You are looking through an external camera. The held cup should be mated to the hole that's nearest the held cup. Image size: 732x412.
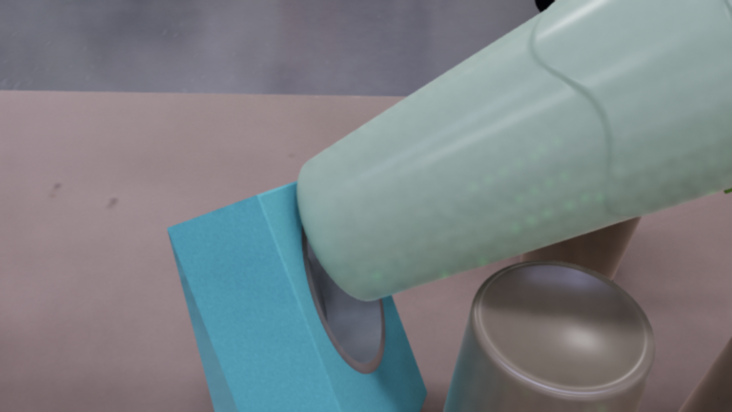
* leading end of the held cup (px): x=342, y=229
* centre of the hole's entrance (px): x=347, y=281
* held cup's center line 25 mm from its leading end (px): x=390, y=206
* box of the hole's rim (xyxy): [307, 204, 381, 362]
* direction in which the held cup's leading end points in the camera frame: [-0.83, 0.39, 0.40]
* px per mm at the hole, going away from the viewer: 0.8
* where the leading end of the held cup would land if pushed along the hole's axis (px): x=327, y=234
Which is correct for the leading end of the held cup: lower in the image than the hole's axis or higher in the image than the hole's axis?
higher
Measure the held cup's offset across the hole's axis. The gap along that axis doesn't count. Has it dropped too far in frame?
No
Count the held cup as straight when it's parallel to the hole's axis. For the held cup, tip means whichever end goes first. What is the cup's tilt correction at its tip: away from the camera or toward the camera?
The tip needs 6° toward the camera.
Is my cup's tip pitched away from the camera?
Yes.
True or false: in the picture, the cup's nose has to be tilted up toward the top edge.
True
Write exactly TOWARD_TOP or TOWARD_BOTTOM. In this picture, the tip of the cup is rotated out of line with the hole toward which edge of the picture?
TOWARD_BOTTOM
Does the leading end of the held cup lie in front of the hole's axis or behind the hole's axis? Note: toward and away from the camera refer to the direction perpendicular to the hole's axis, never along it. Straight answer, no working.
in front
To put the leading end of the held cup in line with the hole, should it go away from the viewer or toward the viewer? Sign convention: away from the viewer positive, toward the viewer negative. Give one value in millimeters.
5.3
